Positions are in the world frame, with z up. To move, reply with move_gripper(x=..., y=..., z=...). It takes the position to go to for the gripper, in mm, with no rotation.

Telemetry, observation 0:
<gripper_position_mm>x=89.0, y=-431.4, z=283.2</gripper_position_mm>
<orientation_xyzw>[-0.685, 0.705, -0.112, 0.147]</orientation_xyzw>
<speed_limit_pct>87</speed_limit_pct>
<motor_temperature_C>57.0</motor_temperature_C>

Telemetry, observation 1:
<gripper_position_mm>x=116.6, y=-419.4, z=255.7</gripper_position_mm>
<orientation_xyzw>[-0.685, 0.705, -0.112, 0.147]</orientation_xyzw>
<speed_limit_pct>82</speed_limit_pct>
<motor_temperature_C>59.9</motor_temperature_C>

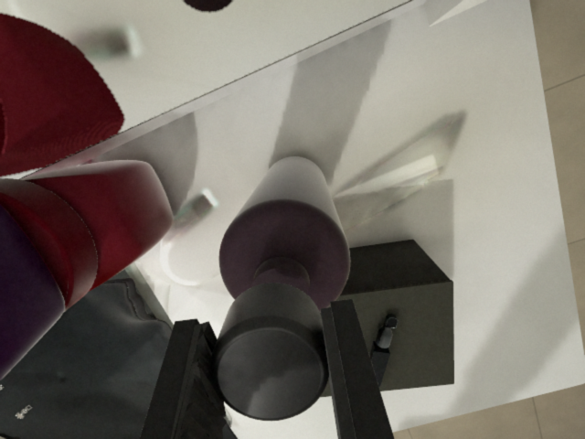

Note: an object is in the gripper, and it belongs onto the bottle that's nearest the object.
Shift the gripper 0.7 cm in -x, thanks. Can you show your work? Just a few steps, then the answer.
Now at x=116.6, y=-419.4, z=255.7
Move by x=-7.0, y=0.0, z=0.0
x: 116.6 - 7.0 = 109.6
y: -419.4 + 0.0 = -419.4
z: 255.7 + 0.0 = 255.7
Answer: move_gripper(x=109.6, y=-419.4, z=255.7)

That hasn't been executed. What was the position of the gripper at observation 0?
x=89.0, y=-431.4, z=283.2

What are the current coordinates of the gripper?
x=116.6, y=-419.4, z=255.7

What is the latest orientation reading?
[-0.685, 0.705, -0.112, 0.147]
